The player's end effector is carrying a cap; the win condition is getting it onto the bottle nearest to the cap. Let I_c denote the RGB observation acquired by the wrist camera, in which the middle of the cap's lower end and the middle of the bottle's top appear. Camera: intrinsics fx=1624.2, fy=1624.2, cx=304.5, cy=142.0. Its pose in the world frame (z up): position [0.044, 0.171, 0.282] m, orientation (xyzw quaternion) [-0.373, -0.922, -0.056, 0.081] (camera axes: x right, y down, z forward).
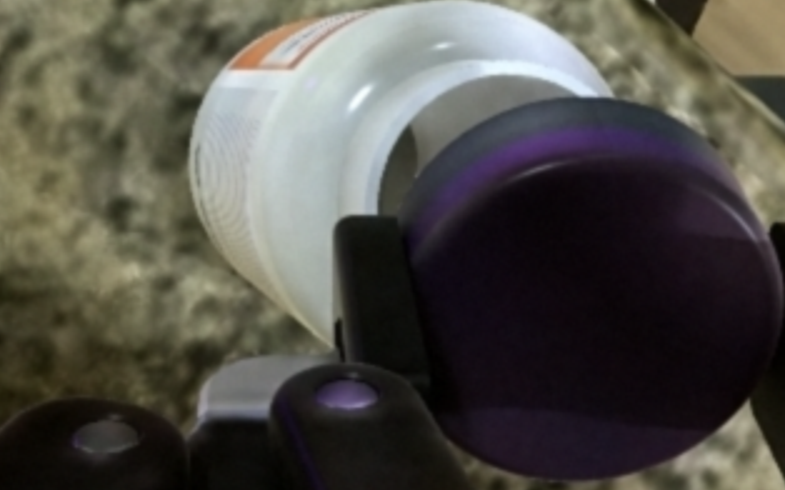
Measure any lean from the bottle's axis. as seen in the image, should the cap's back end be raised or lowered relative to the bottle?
it should be raised.

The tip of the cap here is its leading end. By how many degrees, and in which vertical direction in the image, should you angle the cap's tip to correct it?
25° down

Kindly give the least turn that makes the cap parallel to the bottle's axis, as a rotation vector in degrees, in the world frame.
[11, -23, 0]

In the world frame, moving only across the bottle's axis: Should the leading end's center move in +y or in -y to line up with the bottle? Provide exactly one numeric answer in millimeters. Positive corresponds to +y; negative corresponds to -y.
-5

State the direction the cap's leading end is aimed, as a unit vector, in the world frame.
[-0.39, -0.19, -0.90]

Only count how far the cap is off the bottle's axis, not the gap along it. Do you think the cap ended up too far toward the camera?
No

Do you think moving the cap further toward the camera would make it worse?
No

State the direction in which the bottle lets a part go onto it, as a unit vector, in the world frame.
[0.00, 0.00, -1.00]

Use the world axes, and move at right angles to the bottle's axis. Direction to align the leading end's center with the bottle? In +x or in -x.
-x
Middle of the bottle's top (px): [508, 208]
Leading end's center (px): [567, 261]
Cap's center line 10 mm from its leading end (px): [584, 311]
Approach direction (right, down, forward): [-0.19, -0.04, 0.98]
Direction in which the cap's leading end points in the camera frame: [-0.02, -0.44, 0.90]
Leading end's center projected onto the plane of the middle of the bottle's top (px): [526, 247]
